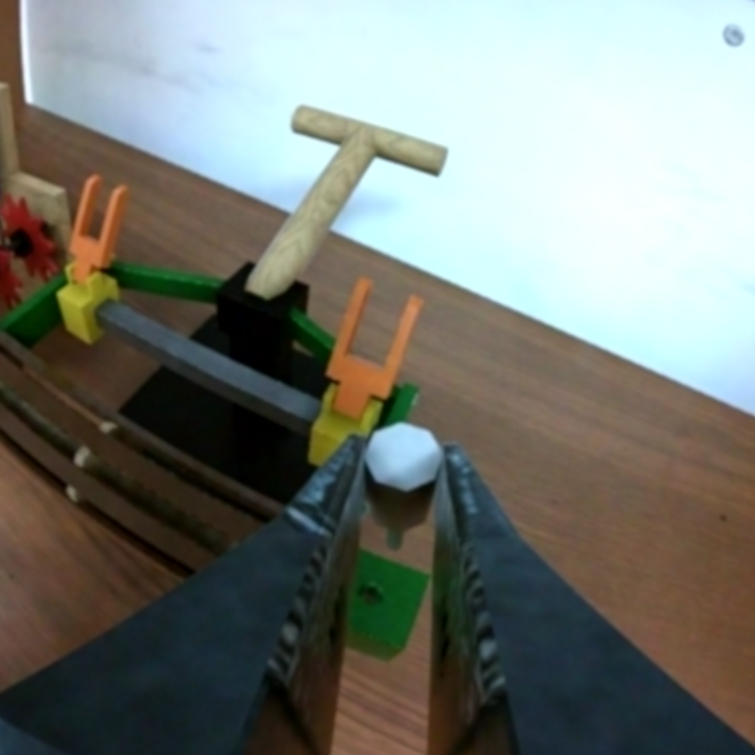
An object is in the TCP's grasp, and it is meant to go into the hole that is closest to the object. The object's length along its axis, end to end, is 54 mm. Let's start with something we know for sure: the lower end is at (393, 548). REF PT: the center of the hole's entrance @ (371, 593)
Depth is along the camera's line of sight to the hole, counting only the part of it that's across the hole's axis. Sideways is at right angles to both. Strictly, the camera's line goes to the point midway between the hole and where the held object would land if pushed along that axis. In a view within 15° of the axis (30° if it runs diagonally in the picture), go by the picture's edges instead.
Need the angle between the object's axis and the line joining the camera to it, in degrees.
19
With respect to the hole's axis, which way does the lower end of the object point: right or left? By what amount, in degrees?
6° right
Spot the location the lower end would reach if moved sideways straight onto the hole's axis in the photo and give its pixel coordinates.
(384, 566)
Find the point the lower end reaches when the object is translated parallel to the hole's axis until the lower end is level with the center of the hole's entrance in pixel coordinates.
(379, 577)
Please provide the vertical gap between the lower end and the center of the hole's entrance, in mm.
26.2
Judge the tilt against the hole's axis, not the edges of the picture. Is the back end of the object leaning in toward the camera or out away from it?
toward
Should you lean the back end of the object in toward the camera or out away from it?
away
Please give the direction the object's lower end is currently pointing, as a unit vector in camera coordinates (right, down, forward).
[-0.07, 0.77, 0.64]
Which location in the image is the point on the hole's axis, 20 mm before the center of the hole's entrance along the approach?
(381, 573)
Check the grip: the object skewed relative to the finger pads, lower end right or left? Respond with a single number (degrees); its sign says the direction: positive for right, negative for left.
-1
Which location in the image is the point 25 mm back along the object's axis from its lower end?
(397, 514)
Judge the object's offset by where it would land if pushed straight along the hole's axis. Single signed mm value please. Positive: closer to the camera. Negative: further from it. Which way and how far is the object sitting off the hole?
-6.2
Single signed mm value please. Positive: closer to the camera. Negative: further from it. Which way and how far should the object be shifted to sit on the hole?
6.2
